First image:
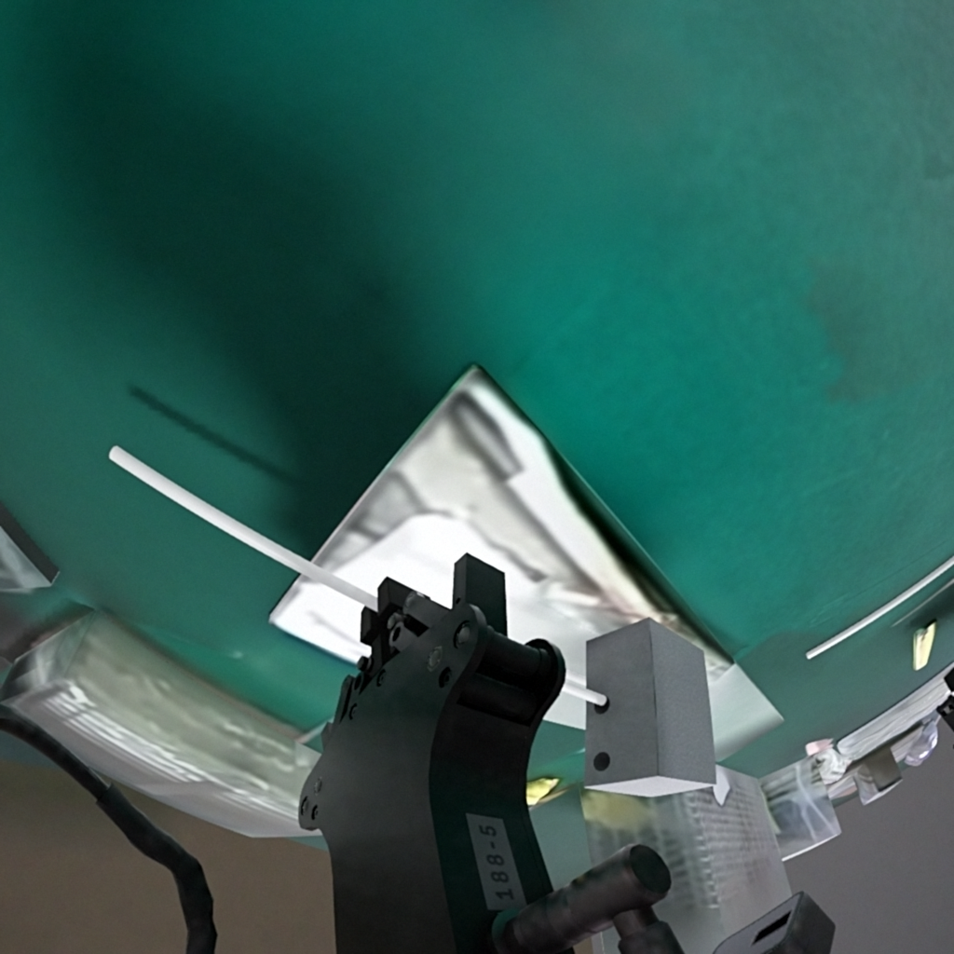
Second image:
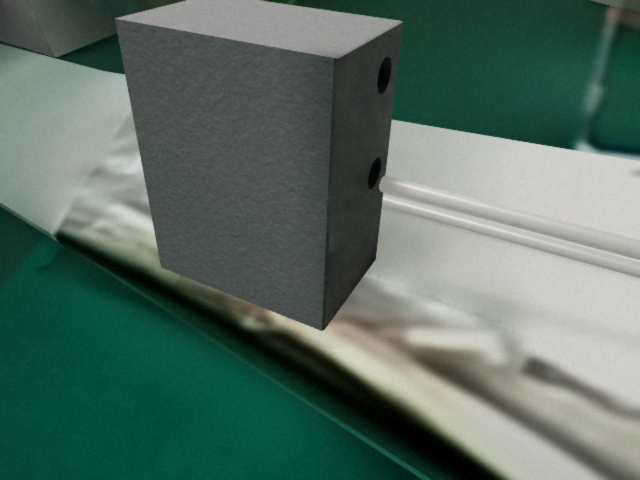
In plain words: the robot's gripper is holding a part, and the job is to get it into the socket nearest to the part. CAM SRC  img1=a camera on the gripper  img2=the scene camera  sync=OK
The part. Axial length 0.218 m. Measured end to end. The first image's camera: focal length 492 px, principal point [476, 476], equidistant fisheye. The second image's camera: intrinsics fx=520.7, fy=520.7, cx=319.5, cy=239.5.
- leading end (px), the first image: [603, 700]
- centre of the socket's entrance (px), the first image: [601, 704]
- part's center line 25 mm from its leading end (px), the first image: [565, 686]
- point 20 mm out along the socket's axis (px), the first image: [574, 694]
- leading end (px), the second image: [381, 183]
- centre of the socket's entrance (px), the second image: [374, 173]
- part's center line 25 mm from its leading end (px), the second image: [472, 206]
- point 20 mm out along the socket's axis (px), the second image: [444, 191]
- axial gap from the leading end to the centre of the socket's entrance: 3.2 mm
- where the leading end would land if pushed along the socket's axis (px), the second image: [370, 180]
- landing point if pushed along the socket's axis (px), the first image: [607, 702]
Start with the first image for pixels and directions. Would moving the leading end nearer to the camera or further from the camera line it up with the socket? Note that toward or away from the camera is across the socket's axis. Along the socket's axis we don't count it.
further
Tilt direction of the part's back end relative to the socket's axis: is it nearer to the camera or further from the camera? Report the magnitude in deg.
further, 5°
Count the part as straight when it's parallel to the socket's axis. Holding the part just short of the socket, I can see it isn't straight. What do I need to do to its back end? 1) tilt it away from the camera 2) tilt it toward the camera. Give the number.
2
